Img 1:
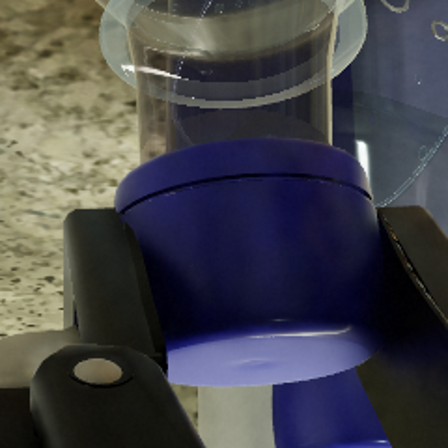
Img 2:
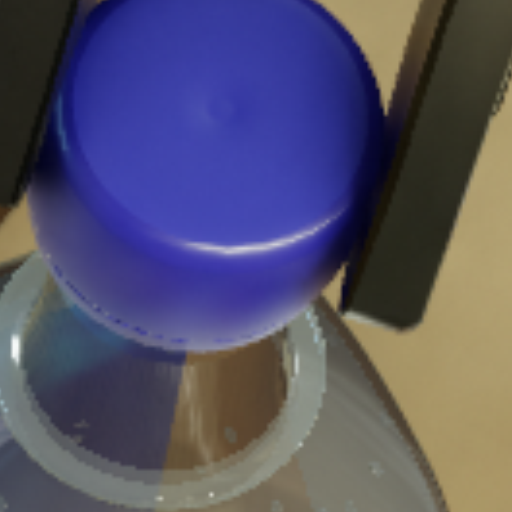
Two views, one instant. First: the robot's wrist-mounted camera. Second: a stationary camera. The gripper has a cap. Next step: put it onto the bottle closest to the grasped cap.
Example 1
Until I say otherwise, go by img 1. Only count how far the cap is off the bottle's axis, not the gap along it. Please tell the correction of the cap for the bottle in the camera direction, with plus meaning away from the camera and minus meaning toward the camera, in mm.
+3 mm
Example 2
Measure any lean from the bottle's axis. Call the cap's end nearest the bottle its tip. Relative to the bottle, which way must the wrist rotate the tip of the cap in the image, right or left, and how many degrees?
Right, 3 degrees
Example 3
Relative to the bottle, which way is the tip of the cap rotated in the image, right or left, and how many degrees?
Left, 3 degrees
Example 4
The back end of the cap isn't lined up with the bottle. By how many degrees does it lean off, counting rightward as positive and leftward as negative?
+3°
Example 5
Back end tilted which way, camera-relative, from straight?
Away from the camera.
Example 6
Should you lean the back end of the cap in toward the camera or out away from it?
toward
